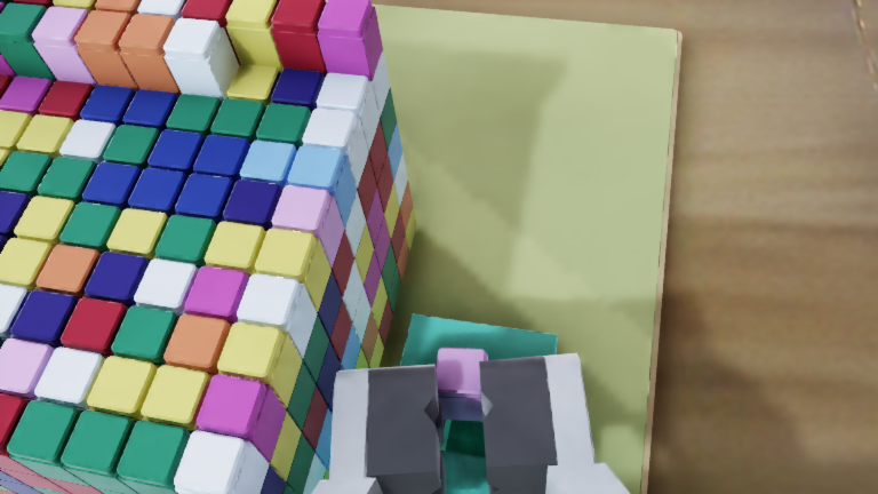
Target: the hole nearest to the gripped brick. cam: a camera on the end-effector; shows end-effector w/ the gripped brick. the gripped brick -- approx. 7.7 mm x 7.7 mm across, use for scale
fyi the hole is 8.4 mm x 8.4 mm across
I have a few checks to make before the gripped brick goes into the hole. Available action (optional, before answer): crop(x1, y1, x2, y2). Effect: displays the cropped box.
crop(380, 324, 550, 494)
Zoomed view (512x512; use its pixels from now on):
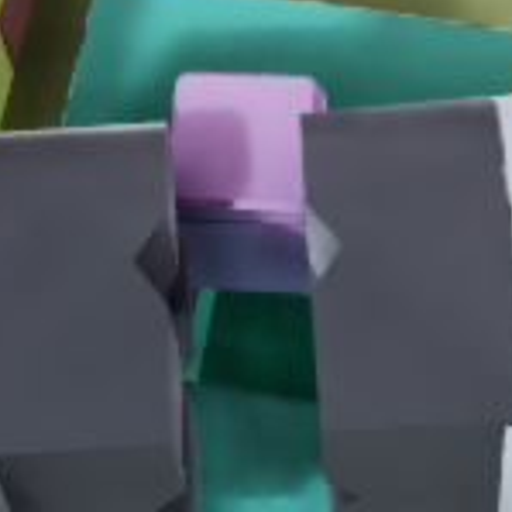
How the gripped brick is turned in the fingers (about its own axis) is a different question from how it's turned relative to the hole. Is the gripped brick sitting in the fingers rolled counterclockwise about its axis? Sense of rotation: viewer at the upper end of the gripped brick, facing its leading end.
no
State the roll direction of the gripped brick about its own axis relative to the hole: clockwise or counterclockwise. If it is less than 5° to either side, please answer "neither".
counterclockwise
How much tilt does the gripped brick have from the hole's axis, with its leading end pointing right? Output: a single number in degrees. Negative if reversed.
-0.2
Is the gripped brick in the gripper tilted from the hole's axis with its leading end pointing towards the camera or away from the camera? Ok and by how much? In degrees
towards, 0.9°
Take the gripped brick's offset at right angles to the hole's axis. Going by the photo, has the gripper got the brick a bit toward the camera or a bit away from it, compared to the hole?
A bit away from the camera, 3 mm.
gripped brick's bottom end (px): (255, 224)
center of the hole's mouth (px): (268, 320)
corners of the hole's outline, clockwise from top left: (209, 238), (354, 262), (329, 405), (180, 380)
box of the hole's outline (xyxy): [180, 238, 354, 405]
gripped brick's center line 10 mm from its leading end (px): (244, 148)
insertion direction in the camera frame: [0.08, 0.53, 0.85]
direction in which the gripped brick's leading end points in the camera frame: [0.08, 0.54, 0.84]
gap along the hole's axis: 0.007 m
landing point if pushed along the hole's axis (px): (262, 270)
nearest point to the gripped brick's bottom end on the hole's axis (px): (261, 276)
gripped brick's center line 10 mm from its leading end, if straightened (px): (244, 151)
